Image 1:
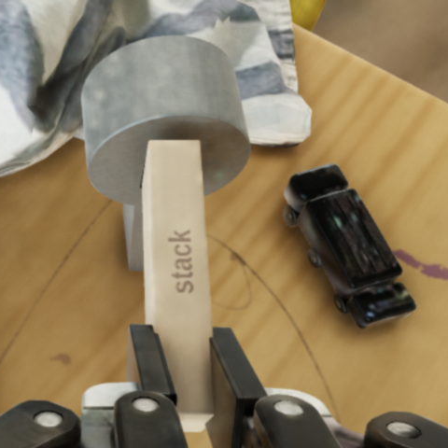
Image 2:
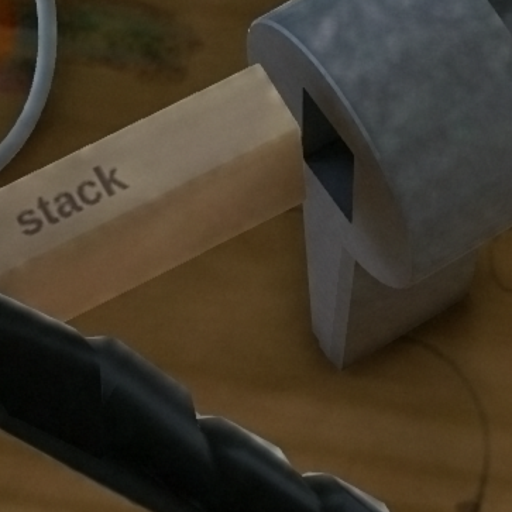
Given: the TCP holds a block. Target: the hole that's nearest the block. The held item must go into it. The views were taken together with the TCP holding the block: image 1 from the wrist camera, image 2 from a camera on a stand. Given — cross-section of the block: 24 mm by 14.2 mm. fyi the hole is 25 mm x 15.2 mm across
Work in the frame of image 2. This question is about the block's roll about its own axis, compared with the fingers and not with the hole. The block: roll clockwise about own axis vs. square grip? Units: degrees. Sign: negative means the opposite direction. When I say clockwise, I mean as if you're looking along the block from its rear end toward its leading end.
-2
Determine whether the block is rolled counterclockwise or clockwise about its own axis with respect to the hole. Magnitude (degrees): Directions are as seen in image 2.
2° counterclockwise
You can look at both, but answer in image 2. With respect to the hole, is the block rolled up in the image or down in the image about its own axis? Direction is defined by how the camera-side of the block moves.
up
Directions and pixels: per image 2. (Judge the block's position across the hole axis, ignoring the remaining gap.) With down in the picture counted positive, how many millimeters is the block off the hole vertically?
-6.9 mm
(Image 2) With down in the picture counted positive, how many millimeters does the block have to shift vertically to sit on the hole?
6.9 mm
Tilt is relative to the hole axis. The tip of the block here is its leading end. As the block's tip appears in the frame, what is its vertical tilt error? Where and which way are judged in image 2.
Tip tilted down
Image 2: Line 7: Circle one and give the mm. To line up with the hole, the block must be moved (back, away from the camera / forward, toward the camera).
Back, away from the camera, 10.0 mm
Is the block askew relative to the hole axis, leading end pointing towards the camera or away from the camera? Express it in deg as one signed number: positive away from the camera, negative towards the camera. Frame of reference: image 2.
-4
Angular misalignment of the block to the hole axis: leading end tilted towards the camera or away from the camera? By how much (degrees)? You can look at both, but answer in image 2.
4° towards
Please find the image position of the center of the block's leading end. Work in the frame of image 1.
(169, 162)
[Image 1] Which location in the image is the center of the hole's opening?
(167, 165)
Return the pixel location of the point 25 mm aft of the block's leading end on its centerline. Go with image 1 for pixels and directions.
(172, 239)
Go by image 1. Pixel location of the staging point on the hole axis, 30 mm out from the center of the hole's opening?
(180, 251)
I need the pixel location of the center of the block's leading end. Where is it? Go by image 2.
(284, 131)
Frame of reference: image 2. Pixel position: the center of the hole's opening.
(327, 156)
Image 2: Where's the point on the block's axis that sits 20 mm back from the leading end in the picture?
(173, 186)
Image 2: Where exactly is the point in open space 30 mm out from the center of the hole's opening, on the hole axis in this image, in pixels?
(171, 246)
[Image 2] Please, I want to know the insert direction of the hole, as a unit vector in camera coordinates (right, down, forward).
[0.82, -0.48, 0.31]
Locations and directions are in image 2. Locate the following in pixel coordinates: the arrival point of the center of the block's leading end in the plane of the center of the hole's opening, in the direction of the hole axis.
(320, 111)
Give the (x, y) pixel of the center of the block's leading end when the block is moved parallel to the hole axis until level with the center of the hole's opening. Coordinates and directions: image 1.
(166, 143)
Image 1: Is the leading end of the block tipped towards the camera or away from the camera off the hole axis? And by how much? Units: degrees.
1° towards
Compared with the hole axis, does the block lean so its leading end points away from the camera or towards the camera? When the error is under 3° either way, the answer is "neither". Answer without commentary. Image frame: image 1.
neither
